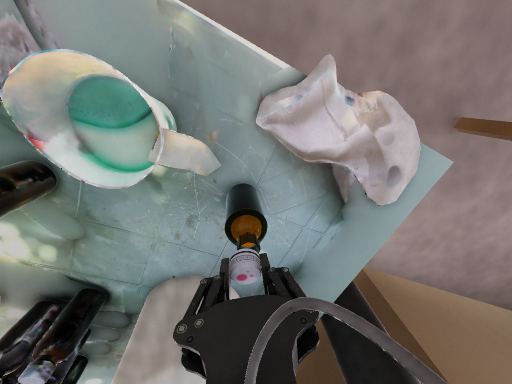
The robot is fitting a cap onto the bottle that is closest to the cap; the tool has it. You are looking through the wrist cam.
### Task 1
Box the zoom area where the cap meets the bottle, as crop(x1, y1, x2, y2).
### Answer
crop(200, 190, 300, 290)
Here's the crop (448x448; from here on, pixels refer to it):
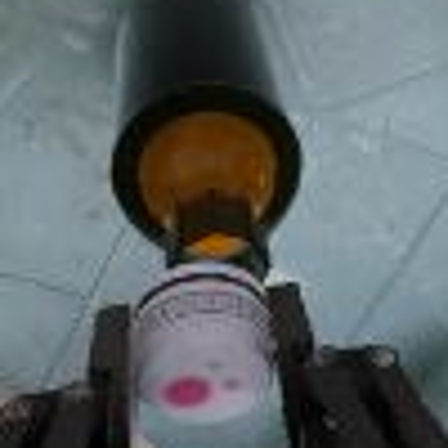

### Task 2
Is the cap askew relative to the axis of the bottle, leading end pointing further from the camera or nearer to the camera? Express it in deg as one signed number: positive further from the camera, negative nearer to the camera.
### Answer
-7

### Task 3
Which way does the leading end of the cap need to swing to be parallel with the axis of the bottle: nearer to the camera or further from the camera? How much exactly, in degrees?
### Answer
further, 7°

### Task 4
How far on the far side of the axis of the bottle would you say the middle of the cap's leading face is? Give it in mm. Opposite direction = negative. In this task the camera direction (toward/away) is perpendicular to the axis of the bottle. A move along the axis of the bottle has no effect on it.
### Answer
+3.6

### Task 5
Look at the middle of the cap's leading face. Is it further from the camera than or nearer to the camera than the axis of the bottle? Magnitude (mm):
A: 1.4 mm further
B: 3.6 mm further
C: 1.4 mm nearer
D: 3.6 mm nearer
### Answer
B

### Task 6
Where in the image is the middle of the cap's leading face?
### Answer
(200, 308)

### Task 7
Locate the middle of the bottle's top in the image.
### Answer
(218, 270)

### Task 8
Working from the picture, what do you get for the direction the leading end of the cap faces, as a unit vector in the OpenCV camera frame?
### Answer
[-0.11, -0.54, 0.84]

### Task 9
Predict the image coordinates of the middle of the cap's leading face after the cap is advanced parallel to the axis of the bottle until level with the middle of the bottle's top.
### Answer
(198, 285)

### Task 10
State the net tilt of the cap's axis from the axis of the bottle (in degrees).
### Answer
7°
